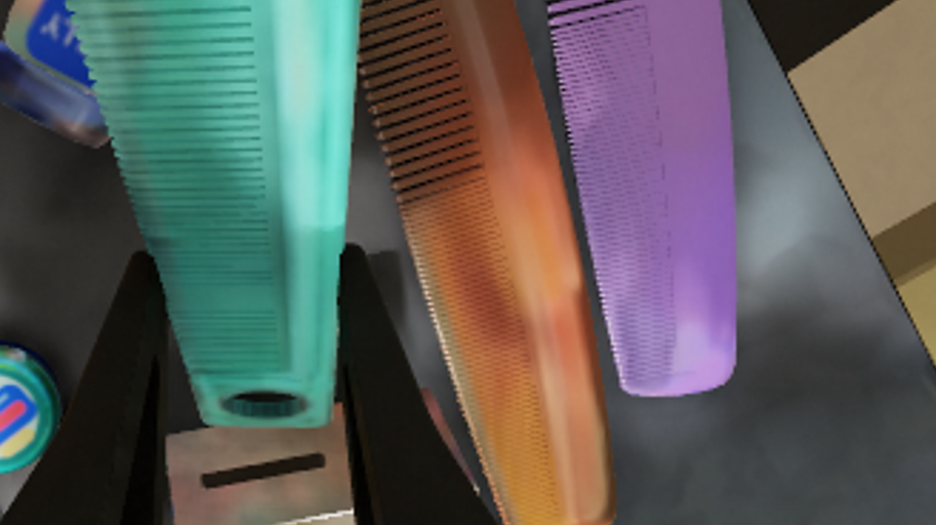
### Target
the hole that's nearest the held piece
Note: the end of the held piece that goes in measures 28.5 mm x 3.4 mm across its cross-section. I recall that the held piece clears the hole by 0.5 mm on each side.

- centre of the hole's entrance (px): (262, 470)
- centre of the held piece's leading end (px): (267, 420)
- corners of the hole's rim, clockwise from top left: (198, 474), (323, 451), (327, 466), (201, 490)
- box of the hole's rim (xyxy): [198, 451, 327, 490]
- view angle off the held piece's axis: 17.1 degrees

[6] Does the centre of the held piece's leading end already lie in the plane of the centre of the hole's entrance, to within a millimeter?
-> no
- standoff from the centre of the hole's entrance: 16 mm
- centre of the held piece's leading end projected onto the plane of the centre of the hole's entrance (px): (274, 468)
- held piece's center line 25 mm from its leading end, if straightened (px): (255, 336)

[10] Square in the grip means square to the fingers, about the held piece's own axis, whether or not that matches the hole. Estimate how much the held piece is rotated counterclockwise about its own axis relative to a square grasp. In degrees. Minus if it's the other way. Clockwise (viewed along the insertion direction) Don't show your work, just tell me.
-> -0.7

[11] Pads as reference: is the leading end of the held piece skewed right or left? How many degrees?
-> 0.3 degrees right

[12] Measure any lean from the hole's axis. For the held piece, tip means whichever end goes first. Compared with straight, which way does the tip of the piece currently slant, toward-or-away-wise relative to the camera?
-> Away from the camera

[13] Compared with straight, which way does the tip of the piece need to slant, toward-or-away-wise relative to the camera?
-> Toward the camera

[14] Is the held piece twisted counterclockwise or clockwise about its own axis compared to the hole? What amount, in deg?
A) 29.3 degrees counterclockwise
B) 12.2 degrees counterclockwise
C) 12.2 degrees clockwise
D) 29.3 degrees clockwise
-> C
